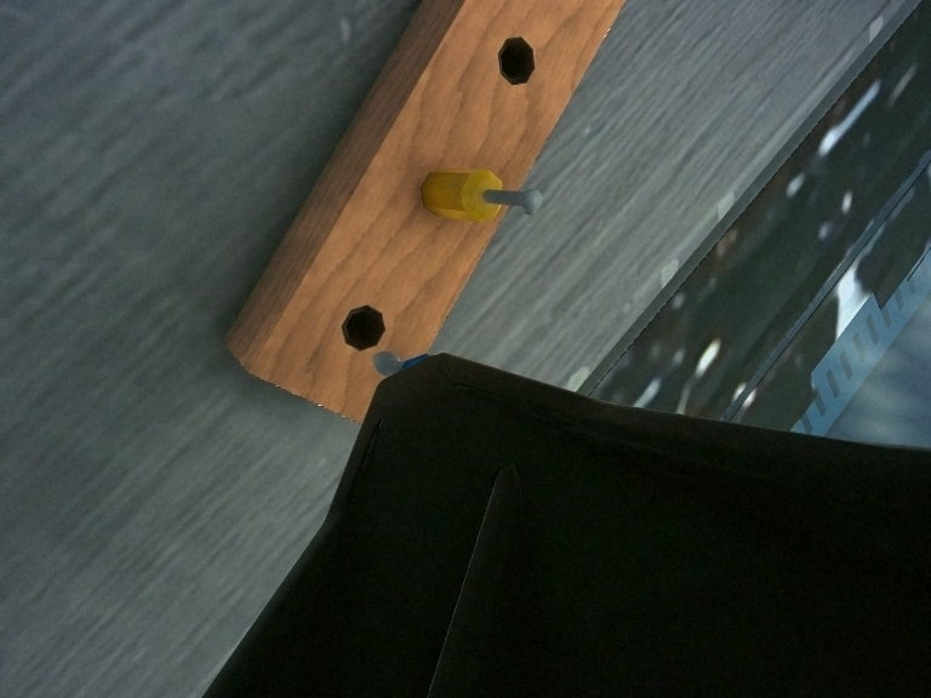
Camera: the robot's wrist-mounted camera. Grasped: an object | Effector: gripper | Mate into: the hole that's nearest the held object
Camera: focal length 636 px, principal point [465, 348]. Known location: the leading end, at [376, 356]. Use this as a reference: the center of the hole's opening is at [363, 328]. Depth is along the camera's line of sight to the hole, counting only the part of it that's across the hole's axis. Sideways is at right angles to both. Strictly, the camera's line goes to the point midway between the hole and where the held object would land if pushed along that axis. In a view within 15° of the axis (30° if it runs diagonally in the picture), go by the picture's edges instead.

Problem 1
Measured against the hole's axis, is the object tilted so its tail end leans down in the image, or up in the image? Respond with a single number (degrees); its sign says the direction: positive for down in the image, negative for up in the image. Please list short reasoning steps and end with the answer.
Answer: Leading end at [376, 356]
10 mm back along its center line: [400, 371]
If it were straight, that would be at [399, 371]
The difference has a component of 0.8 px up in the image
At about 5.9 px/mm, that's 0.8 / 5.9 = 0.1 mm
Its tail end leans asin(0.1 / 10) = 1° that way, so its leading end points down in the image
Answer: -1
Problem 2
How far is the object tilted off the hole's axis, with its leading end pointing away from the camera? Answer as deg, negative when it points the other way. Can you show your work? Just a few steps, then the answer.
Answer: If it were straight, the object would be seen about 28° from end-on
It's seen about 28° from end-on
Its tail end leans 28 - 28 = 0°
Answer: 0
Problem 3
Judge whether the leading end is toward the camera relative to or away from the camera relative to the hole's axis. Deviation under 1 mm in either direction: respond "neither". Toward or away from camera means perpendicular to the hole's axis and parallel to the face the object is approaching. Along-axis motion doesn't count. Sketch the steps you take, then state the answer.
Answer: Leading end at [376, 356], hole at [363, 328]
Gap along the axis ≈ 13.9 mm
Pushed straight in, it lands at [348, 339]
Its miss has a component of 7.0 px toward the camera
Scale that way ≈ 4.54 px/mm
Offset = 7.0 / 4.54 = 1.5 mm
Answer: toward
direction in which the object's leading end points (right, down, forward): [-0.53, -0.23, 0.82]
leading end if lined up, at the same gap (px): [392, 343]
